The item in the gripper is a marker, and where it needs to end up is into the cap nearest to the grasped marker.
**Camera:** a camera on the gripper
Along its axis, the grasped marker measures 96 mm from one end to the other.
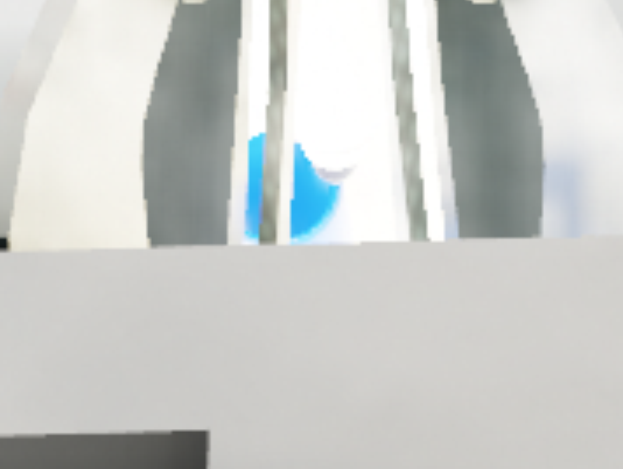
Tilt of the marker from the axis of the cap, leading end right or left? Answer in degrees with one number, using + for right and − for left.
-3.3
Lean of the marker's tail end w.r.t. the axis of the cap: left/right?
Right
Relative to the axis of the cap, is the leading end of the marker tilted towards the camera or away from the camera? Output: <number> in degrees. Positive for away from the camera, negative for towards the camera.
-0.4
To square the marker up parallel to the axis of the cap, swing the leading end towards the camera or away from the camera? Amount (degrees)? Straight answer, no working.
Away, 0.4 degrees
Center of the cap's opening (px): [278, 186]
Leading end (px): [335, 174]
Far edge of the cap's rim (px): [269, 136]
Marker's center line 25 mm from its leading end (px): [331, 37]
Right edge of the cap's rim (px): [332, 175]
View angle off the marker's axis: 23.0 degrees
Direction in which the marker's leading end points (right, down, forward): [0.02, 0.55, 0.84]
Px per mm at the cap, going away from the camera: 11.4
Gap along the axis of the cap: 2 mm
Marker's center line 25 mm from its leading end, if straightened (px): [312, 43]
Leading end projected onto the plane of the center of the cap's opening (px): [337, 184]
